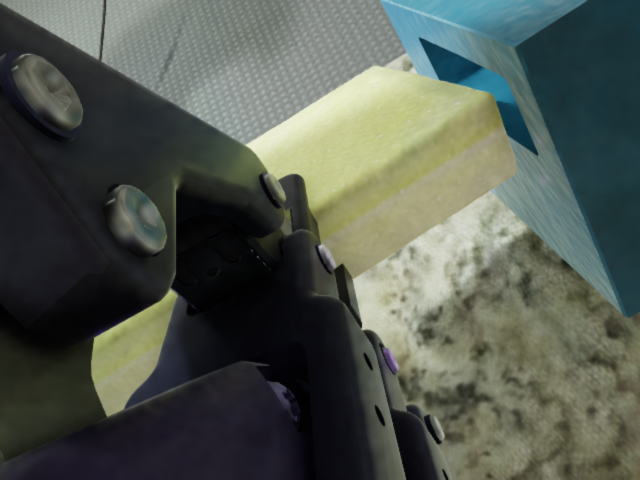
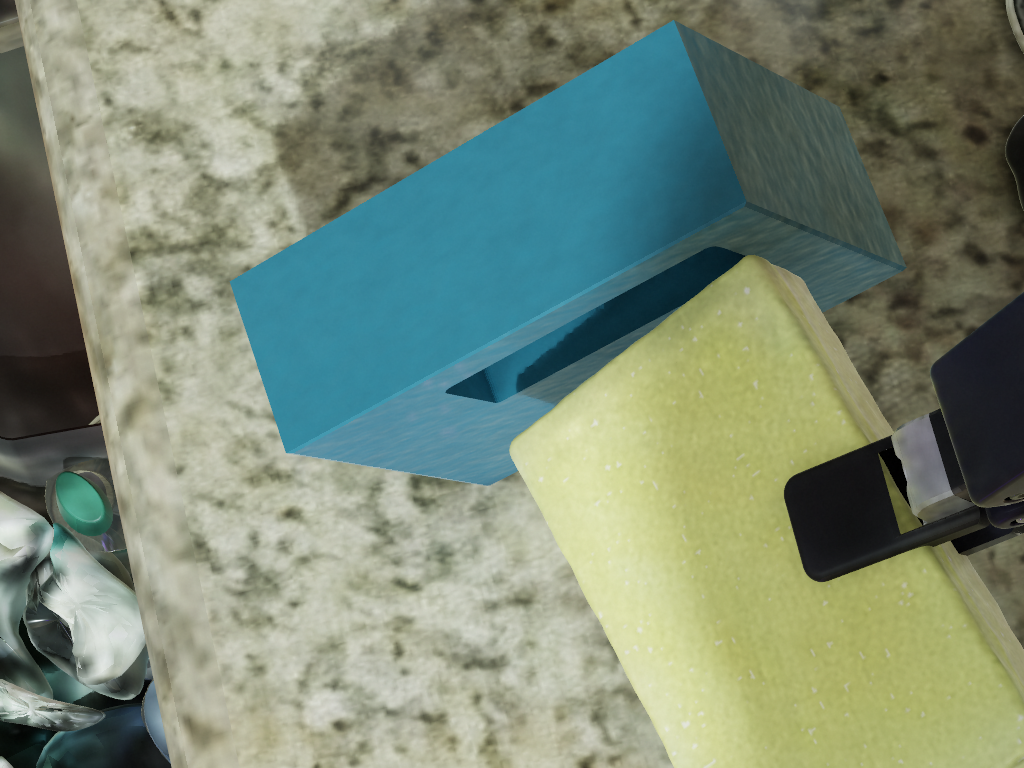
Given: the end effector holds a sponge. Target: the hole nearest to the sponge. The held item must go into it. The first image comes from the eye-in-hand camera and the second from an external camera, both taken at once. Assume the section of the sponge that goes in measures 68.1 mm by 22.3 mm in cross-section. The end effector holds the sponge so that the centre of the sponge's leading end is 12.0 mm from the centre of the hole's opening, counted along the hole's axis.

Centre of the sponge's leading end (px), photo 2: [649, 356]
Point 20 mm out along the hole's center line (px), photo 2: [632, 412]
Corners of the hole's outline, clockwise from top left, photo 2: [440, 391], [713, 243], [762, 262], [497, 404]
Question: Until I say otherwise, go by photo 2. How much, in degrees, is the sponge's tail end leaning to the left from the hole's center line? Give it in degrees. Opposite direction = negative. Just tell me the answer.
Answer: -7.7
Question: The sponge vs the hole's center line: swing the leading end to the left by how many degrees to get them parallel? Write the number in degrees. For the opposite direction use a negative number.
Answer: -7.7
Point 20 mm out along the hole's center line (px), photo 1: [410, 124]
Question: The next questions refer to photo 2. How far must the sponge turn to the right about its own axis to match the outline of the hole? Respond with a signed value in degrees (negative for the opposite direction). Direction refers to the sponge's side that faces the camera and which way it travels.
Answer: -0.6
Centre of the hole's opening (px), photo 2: [600, 327]
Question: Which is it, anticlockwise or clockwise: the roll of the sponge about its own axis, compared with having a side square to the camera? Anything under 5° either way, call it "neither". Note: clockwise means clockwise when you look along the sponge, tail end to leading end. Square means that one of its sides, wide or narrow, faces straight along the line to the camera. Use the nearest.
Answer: Anticlockwise
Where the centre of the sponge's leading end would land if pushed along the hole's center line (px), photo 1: [477, 83]
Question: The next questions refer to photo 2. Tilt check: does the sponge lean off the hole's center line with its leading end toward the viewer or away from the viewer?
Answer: Away
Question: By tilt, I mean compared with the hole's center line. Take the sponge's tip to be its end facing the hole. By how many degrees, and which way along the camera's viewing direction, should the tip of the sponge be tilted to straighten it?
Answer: 8.6° toward the camera
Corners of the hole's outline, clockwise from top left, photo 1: [417, 35], [505, 77], [539, 157], [445, 93]
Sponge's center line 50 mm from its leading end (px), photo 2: [760, 553]
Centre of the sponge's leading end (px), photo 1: [439, 107]
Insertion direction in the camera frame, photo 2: [-0.32, -0.89, 0.31]
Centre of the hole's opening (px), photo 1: [469, 87]
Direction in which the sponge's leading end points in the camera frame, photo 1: [0.84, -0.53, 0.07]
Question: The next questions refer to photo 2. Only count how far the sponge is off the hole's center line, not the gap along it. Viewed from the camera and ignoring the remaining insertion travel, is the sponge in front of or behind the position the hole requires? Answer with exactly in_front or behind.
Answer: in_front
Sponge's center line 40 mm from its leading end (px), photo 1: [319, 182]
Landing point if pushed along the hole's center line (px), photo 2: [629, 304]
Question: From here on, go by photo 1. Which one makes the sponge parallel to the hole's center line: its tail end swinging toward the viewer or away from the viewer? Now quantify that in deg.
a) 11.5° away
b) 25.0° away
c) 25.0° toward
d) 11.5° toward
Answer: a
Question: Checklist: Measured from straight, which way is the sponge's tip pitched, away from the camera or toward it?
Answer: The tip is pitched 11.5° away from the camera.
